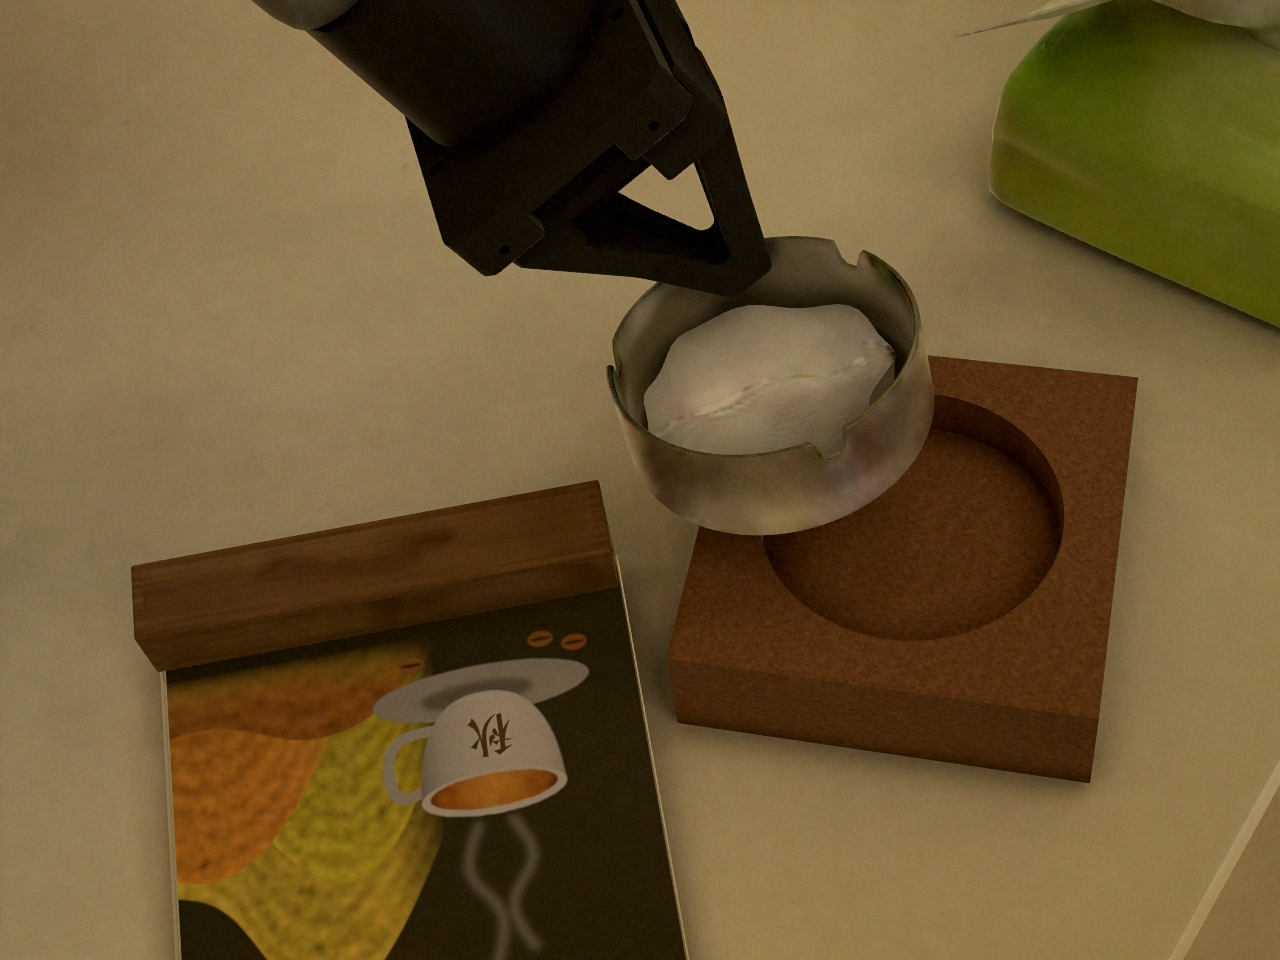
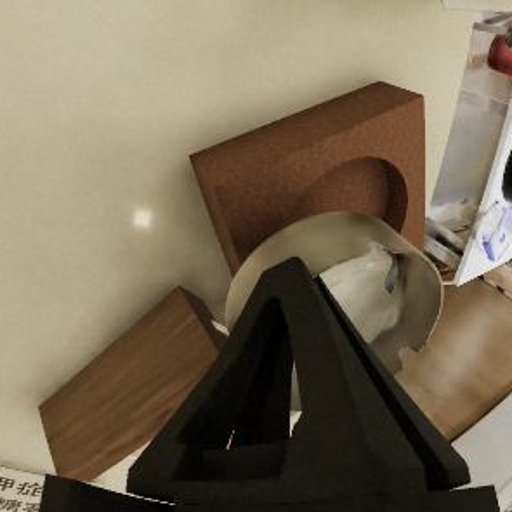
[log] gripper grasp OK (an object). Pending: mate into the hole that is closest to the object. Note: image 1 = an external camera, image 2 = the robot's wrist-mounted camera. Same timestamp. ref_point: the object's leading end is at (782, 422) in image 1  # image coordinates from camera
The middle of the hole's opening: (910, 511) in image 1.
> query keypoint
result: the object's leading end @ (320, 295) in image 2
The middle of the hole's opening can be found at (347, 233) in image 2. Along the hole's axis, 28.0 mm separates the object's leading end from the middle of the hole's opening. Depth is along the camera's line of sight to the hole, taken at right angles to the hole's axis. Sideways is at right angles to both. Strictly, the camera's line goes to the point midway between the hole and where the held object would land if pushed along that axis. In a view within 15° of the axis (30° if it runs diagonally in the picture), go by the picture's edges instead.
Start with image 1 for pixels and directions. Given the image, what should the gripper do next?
Swing the object's tail end 7.2° right and 6.9° towards the camera, pivoting on its leading end. Shift the object 33.2 mm right and 10.9 mm towards the camera. Then slide it straight in.
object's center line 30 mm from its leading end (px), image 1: (761, 341)
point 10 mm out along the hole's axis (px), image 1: (910, 490)
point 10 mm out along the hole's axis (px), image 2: (360, 243)
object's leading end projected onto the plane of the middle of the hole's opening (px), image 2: (287, 260)
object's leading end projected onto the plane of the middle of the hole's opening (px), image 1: (787, 484)

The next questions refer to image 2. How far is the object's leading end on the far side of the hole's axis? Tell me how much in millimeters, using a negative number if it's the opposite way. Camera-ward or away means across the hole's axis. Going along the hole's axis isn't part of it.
-18.7

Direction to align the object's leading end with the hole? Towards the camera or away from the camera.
away

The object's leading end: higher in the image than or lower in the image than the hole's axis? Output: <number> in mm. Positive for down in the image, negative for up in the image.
29.5

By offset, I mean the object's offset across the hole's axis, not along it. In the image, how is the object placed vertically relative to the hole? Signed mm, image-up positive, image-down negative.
-29.5 mm
